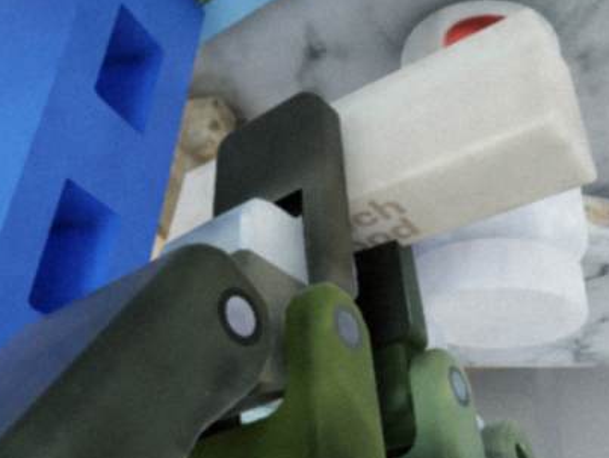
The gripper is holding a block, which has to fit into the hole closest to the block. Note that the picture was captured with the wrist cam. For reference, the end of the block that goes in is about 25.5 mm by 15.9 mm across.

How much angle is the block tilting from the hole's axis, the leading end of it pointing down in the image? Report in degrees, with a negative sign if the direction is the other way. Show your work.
Leading end at (199, 240)
50 mm back along its center line: (413, 141)
If it were straight, that would be at (447, 208)
The difference has a component of 68.4 px up in the image
At about 5.97 px/mm, that's 68.4 / 5.97 = 11.5 mm
Its tail end leans asin(11.5 / 50) = 13° that way, so its leading end points down in the image
So: 13
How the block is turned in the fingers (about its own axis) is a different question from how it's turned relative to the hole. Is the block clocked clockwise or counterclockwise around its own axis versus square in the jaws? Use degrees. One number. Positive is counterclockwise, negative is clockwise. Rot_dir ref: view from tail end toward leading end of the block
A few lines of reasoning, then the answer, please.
Across its leading end, its midline runs from (170, 220) to (226, 259)
Square in the fingers, that would run from (169, 223) to (226, 256)
So it's rolled about 6° clockwise
So: -6
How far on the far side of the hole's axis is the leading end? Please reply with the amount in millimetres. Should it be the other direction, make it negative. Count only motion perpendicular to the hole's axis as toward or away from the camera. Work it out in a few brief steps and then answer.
Leading end at (199, 240), hole at (79, 256)
Gap along the axis ≈ 29.5 mm
Pushed straight in, it lands at (80, 256)
Its miss has a component of 0.9 px farther from the camera
Scale that way ≈ 3.35 px/mm
Offset = 0.9 / 3.35 = 0.3 mm
So: 0.3
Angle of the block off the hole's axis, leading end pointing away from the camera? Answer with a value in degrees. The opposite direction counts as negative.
11
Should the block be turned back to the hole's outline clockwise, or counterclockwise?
counterclockwise
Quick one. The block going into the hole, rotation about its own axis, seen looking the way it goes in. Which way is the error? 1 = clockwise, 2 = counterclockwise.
1
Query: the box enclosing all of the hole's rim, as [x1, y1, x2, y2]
[26, 176, 122, 337]
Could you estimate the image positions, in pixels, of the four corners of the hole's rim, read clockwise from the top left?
(66, 176), (122, 217), (91, 337), (26, 305)
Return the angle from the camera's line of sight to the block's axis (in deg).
48
